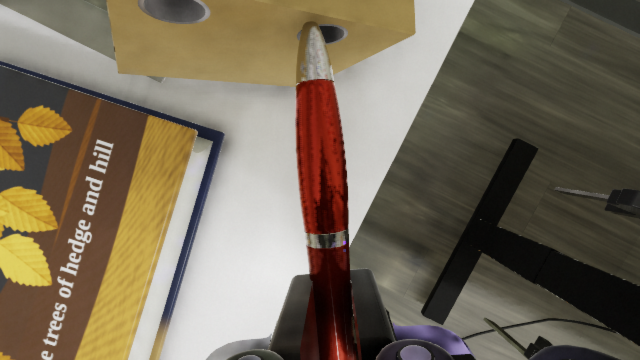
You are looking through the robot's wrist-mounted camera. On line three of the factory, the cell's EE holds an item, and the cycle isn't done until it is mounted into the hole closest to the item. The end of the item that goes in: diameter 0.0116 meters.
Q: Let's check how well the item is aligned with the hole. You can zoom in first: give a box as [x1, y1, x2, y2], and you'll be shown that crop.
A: [180, 0, 440, 260]
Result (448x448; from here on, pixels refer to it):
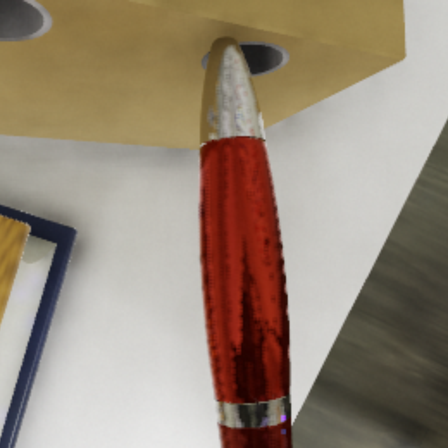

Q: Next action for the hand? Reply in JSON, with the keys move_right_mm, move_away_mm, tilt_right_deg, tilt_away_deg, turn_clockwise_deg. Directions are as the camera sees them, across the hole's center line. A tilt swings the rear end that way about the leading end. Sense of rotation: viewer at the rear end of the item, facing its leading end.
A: {"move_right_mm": 3.0, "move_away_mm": 9.3, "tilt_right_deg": -1, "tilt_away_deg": -1, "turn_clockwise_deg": 0}
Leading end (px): (224, 41)
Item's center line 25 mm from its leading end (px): (238, 211)
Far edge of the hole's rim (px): (245, 75)
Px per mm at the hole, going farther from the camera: 2.4

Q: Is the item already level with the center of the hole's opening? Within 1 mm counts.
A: Yes
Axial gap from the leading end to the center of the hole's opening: 0.6 mm
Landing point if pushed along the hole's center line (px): (224, 37)
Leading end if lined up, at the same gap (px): (245, 64)
